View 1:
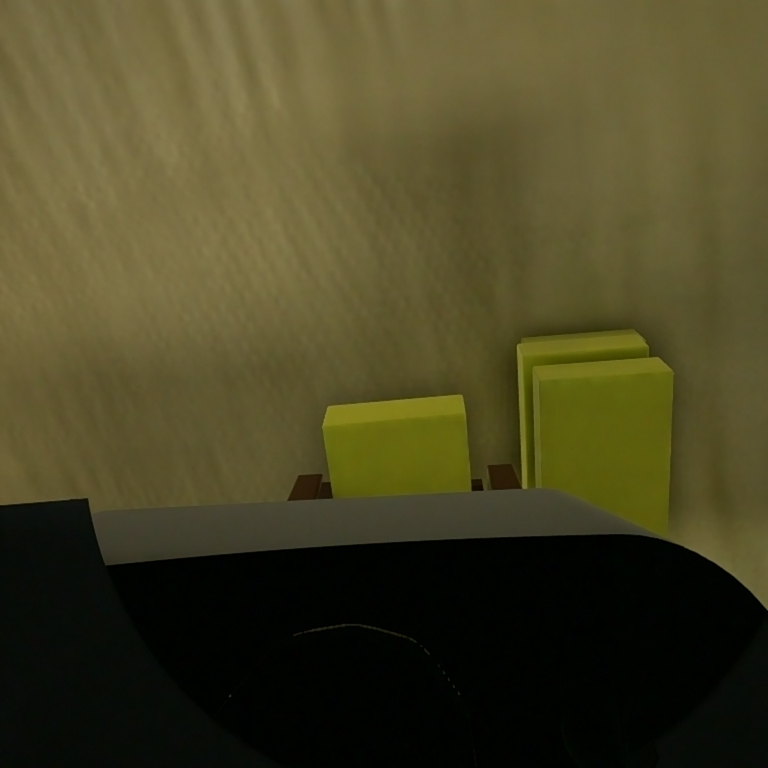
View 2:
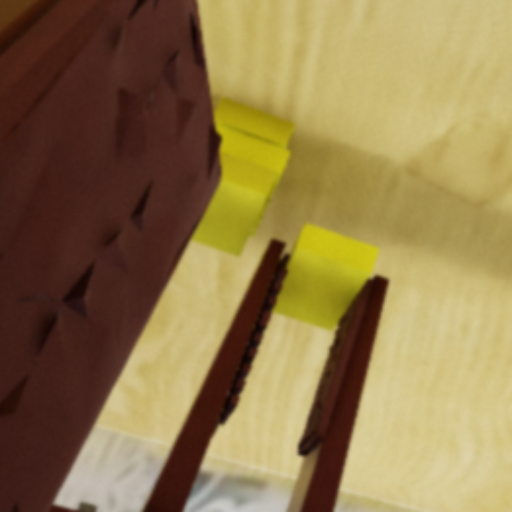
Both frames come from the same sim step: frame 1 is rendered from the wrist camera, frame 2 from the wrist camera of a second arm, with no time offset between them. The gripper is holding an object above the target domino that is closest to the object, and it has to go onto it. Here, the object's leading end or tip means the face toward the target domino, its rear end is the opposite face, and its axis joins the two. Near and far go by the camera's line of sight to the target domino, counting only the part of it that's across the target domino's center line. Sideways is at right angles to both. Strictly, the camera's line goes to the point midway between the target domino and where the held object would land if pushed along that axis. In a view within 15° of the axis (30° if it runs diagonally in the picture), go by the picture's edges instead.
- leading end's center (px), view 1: [409, 530]
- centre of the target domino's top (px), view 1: [605, 508]
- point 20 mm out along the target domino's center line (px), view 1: [641, 580]
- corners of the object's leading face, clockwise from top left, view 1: [327, 405], [462, 393], [481, 641], [363, 648]
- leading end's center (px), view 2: [324, 268]
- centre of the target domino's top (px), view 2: [216, 215]
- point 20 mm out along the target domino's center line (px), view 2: [186, 283]
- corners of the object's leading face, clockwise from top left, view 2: [305, 222], [380, 247], [340, 308], [273, 286]
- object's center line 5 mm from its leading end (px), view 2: [318, 284]
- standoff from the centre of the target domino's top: 3.9 mm
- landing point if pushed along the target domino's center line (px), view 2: [328, 255]
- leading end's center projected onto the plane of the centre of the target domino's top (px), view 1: [409, 518]

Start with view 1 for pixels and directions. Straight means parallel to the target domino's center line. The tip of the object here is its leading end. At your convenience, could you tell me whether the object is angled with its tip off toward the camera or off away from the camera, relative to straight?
Toward

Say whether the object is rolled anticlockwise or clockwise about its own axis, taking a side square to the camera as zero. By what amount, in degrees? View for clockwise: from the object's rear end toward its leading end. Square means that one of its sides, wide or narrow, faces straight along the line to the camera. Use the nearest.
anticlockwise, 6 deg

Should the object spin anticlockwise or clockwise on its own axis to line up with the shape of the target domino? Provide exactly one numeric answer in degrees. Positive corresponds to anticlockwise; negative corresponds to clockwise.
-1

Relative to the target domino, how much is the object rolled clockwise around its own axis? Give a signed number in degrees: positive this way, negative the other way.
-1
